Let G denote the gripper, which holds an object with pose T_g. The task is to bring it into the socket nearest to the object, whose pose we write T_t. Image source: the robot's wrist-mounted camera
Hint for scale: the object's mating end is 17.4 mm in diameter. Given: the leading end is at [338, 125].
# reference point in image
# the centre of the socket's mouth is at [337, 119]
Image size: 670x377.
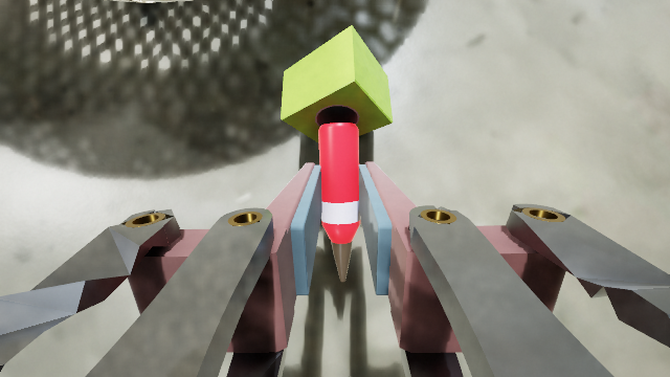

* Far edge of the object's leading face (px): [338, 127]
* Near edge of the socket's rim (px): [336, 105]
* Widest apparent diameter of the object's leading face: 39 px
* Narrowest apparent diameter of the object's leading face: 5 px
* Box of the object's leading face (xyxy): [319, 122, 357, 127]
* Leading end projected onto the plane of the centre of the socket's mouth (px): [338, 118]
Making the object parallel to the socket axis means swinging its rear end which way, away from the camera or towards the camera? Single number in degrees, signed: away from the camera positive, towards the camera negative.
-27
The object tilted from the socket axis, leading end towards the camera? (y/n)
Yes
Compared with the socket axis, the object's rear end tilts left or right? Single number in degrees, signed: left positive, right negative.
0
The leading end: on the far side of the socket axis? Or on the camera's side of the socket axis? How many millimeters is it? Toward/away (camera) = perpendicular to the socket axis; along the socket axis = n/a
Camera's side, 0.6 mm
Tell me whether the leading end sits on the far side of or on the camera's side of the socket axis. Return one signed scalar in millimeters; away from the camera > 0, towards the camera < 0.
-0.6
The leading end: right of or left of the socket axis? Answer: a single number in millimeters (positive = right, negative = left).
+0.4
